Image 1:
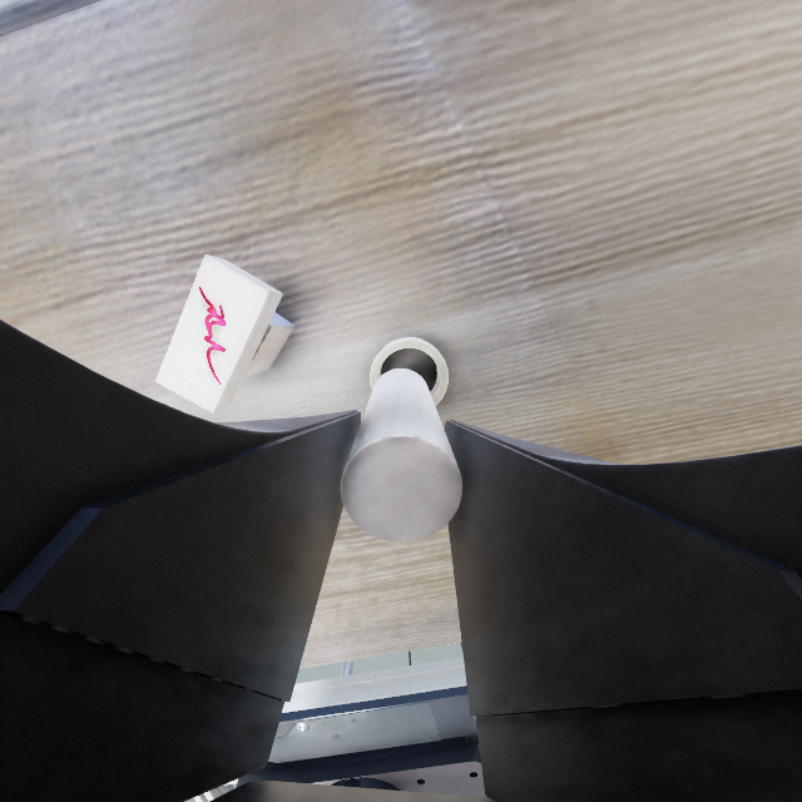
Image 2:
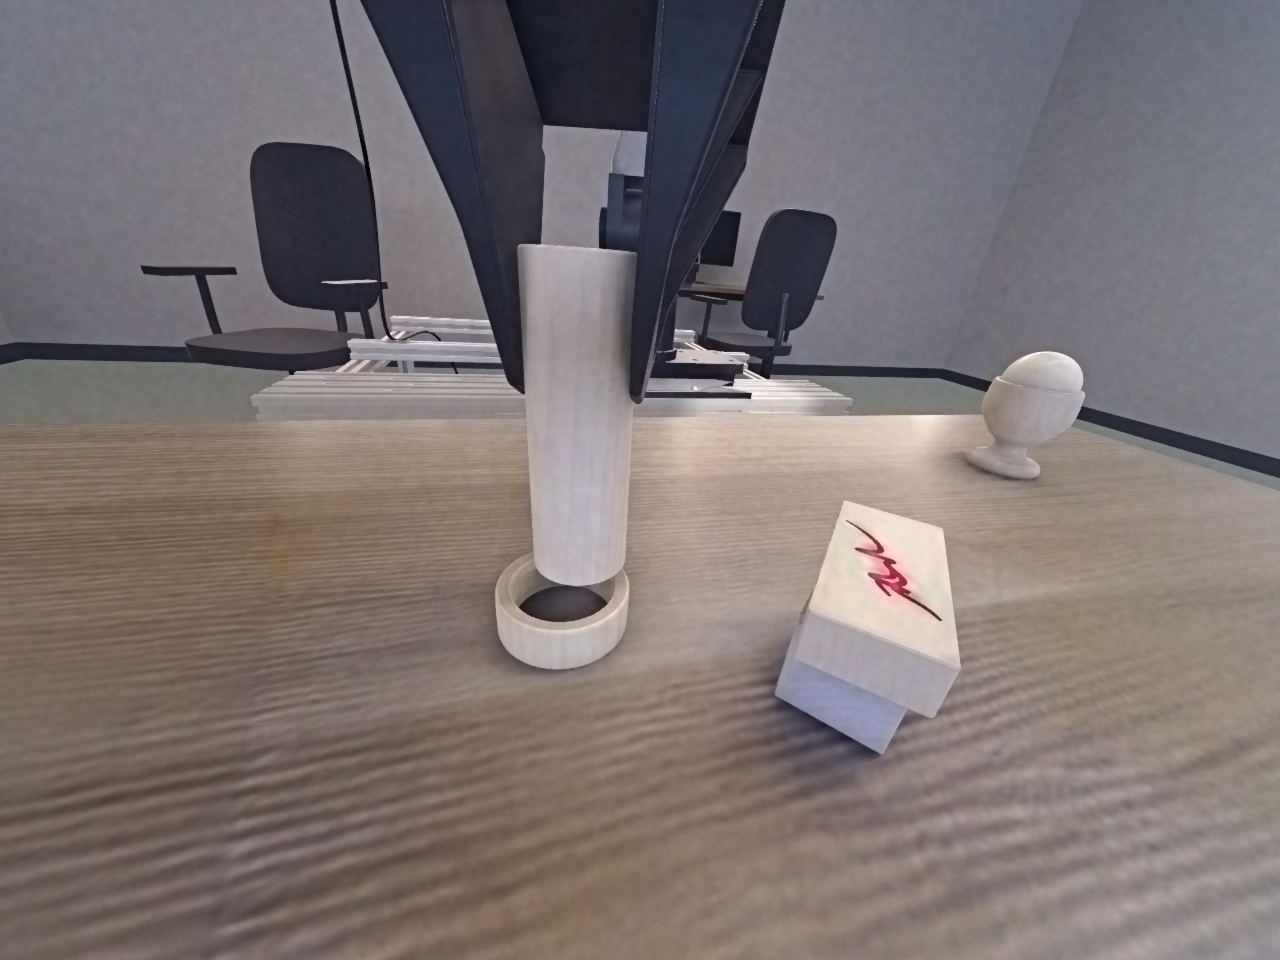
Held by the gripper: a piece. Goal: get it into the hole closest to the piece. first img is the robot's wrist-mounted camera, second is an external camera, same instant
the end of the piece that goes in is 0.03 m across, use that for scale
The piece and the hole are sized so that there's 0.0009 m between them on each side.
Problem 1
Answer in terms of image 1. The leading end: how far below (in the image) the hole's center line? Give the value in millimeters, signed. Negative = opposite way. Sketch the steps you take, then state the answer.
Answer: Leading end at [400, 396], hole at [409, 379]
Gap along the axis ≈ 4.3 mm
Pushed straight in, it lands at [401, 394]
Its miss has a component of 15.5 px toward the bottom of the picture
Scale that way ≈ 1.82 px/mm
Offset = 15.5 / 1.82 = 8.5 mm
Answer: 8.5
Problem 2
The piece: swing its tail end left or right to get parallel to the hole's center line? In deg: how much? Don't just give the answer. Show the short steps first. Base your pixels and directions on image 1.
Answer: Leading end at [400, 396]
50 mm back along its center line: [400, 431]
If it were straight, that would be at [398, 429]
The difference has a component of 2.4 px right
At about 2.7 px/mm, that's 2.4 / 2.7 = 0.9 mm
Its tail end leans asin(0.9 / 50) = 1° that way, so its leading end points left
Answer: Left, 1°
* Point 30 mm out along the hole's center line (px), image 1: [409, 392]
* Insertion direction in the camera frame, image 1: [0.02, -0.26, 0.96]
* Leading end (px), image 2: [580, 556]
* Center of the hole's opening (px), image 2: [564, 582]
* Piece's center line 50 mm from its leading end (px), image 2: [580, 412]
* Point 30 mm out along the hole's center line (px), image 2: [564, 501]
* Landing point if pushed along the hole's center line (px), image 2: [580, 567]
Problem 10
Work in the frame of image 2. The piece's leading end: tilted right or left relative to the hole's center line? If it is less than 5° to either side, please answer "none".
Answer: none
